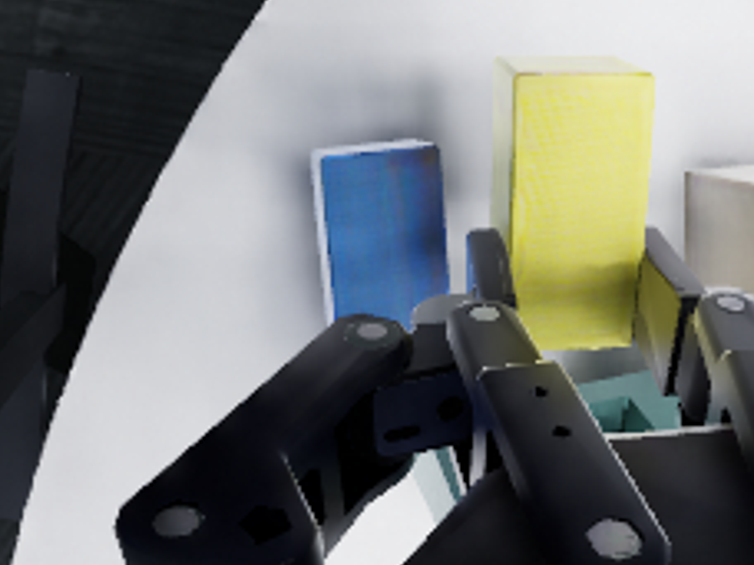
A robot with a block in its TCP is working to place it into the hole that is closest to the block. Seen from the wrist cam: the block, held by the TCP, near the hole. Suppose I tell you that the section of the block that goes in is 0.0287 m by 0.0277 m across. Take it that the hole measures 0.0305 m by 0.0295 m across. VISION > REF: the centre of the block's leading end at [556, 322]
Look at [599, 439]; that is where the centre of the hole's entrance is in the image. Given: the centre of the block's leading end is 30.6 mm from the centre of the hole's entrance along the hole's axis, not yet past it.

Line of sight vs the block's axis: 63°
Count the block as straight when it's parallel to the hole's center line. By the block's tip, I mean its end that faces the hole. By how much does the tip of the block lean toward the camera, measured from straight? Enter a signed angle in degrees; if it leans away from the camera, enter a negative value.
4°
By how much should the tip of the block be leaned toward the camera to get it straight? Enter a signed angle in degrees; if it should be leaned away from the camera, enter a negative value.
-4°
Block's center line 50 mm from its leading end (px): [567, 107]
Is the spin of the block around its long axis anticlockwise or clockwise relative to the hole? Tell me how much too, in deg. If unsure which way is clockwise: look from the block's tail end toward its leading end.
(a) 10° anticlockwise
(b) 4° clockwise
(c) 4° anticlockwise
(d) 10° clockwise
d
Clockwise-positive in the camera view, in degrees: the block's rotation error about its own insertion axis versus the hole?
10°
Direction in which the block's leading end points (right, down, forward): [0.01, 0.96, 0.30]
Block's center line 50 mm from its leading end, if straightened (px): [567, 110]
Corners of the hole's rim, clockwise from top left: [520, 416], [628, 395], [681, 461], [564, 491]
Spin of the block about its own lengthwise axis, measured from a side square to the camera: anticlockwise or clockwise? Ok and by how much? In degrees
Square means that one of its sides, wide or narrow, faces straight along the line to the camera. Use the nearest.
Anticlockwise, 14°
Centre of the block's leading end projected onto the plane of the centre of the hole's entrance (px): [548, 427]
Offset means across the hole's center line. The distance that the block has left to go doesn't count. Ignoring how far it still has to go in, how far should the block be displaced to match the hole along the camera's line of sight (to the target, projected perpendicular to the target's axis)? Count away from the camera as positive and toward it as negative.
-3.0 mm
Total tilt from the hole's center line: 4°
